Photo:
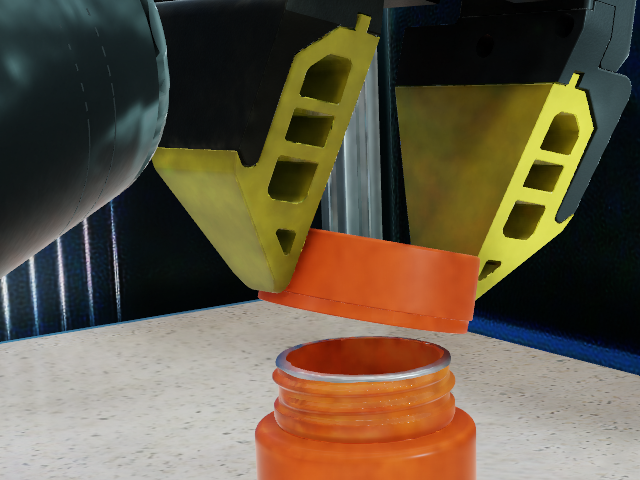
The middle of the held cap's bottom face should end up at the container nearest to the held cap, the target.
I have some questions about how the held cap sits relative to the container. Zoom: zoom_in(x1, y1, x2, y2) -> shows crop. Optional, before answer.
zoom_in(180, 140, 520, 480)
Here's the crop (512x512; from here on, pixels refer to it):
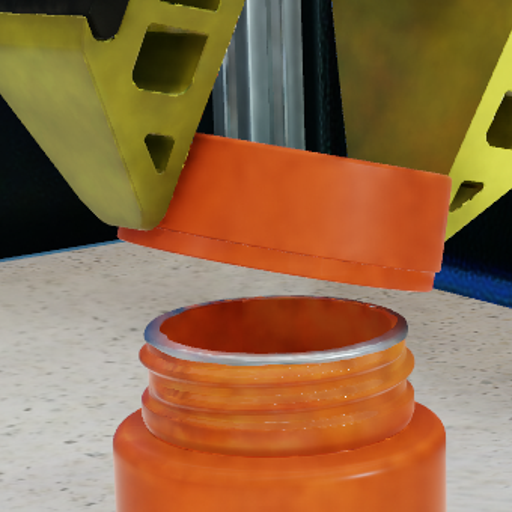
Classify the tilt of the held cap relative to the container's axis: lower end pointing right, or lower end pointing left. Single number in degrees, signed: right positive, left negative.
-11
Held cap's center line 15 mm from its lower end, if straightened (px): (271, 169)
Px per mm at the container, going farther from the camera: 1.5
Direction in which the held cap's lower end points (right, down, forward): [-0.17, 0.99, 0.00]
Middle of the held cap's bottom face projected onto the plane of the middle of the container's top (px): (275, 319)
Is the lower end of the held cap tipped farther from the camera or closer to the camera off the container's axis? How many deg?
Closer, 9 deg
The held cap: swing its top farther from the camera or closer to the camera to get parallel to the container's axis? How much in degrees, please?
Closer, 9 deg
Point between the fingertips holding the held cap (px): (265, 242)
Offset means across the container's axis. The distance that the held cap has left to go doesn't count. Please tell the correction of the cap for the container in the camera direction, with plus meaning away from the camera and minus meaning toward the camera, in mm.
-3 mm
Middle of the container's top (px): (275, 323)
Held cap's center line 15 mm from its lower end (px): (290, 169)
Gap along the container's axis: 9 mm
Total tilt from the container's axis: 15 deg
